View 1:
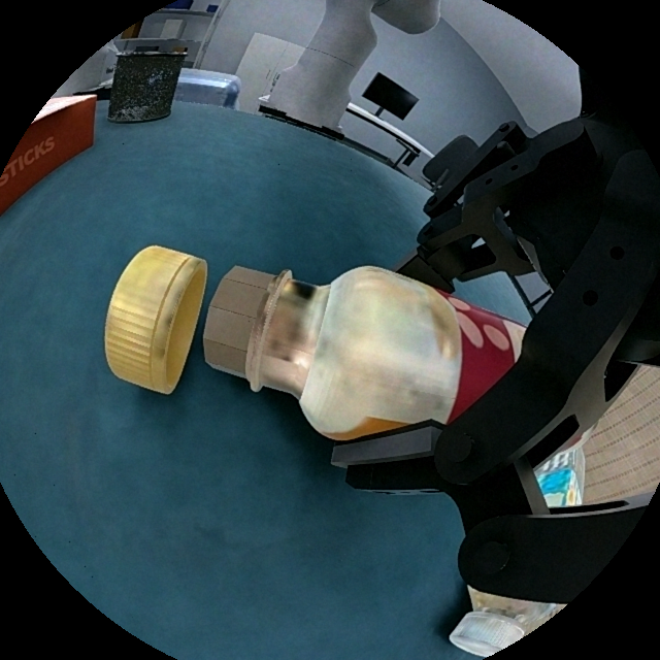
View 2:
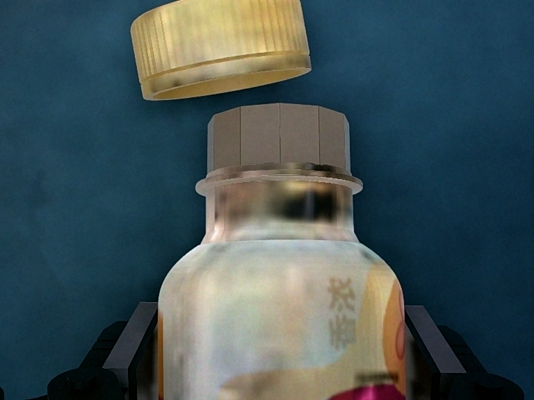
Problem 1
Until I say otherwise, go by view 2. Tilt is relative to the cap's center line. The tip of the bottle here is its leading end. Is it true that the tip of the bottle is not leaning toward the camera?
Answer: Yes
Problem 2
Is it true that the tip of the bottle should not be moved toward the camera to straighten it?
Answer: No
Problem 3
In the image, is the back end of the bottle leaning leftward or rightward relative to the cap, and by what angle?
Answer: Leftward, 9°
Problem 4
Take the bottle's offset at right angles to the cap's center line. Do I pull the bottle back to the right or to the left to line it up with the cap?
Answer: left
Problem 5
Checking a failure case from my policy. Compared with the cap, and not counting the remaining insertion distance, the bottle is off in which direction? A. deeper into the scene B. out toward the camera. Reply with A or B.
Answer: A
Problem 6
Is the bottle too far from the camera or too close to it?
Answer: Too far from the camera, by 3.8 mm.
